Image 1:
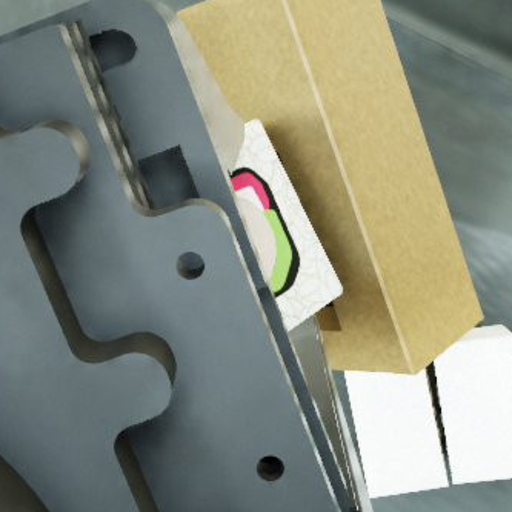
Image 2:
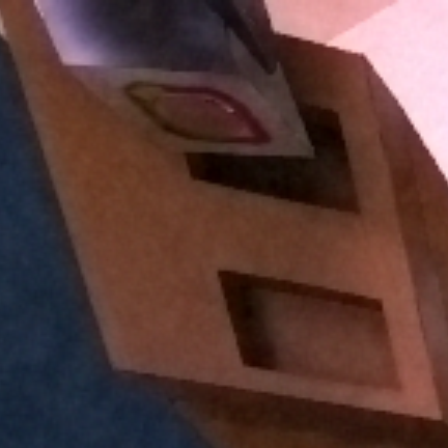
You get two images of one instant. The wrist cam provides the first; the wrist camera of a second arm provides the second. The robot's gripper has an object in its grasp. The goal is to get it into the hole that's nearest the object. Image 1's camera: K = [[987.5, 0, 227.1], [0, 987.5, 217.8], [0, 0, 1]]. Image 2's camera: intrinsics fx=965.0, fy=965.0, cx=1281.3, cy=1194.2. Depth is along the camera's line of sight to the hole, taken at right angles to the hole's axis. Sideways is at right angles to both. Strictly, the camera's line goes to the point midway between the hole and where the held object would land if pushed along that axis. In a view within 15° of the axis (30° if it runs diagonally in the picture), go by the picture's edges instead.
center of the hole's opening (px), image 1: (271, 246)
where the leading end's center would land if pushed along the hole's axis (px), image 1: (279, 211)
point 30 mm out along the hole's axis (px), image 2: (201, 79)
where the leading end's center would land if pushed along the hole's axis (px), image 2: (225, 110)
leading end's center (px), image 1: (267, 218)
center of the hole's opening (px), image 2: (265, 144)
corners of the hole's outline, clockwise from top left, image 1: (203, 164), (279, 151), (343, 331), (265, 329)
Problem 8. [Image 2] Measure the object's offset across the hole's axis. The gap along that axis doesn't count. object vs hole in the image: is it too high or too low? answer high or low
high
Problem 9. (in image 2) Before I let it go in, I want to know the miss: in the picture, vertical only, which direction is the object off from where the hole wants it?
Up
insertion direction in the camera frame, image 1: [0.69, -0.39, 0.60]
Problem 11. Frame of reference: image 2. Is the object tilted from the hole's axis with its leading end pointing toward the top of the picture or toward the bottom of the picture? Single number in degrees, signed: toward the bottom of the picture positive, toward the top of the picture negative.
1
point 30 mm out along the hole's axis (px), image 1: (164, 311)
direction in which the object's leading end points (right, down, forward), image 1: [0.68, -0.39, 0.62]
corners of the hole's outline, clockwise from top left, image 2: (160, 67), (337, 110), (362, 216), (191, 180)
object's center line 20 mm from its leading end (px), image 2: (172, 55)
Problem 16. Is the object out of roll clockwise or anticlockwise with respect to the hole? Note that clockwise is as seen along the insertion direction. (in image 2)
anticlockwise
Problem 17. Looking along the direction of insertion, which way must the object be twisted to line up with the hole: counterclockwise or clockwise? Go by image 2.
clockwise
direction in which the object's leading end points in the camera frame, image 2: [-0.35, -0.35, 0.87]
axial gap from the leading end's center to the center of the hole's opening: 3.3 mm
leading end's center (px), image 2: (218, 103)
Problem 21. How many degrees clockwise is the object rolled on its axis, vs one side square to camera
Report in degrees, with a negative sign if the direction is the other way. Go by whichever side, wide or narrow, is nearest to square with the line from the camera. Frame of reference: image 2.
33
